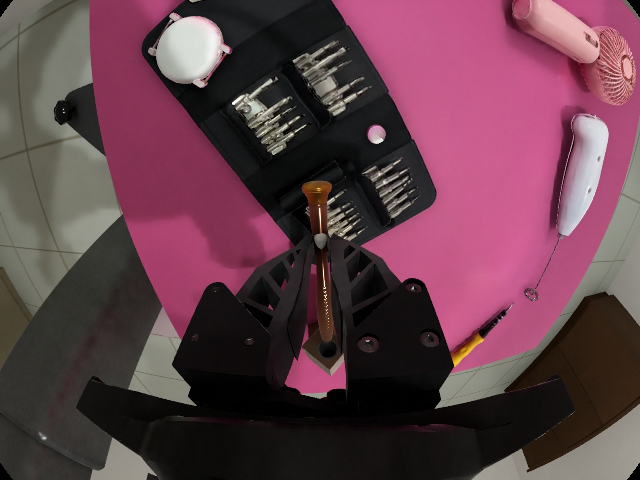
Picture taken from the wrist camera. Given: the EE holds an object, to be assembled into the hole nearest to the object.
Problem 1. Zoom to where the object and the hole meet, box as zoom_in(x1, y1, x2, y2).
zoom_in(270, 280, 370, 380)
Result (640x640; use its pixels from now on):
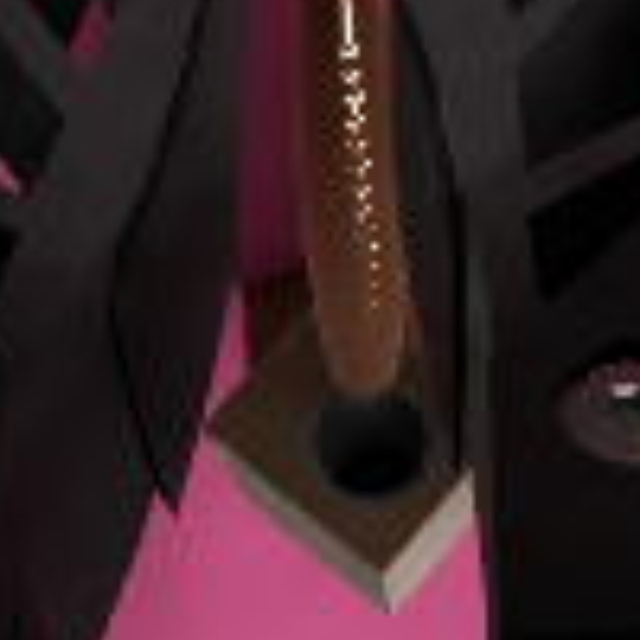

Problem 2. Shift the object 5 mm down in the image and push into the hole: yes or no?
No. Swing the object's rear end 34 degrees down in the image, pivoting on its leading end. Then make that move, and guide it straight in.

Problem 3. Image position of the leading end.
[365, 379]

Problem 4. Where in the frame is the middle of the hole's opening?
[371, 441]

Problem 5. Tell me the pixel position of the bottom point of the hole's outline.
[371, 496]

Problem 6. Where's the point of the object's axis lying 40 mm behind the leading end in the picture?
[340, 38]

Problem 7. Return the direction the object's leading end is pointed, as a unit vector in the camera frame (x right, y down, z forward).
[0.07, 0.92, 0.39]

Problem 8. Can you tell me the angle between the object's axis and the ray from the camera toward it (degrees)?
46 degrees

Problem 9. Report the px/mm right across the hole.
9.9

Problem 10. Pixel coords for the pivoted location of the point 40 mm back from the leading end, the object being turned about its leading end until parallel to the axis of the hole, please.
[349, 269]

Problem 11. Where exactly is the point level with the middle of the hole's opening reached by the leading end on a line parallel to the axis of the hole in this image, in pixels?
[367, 397]
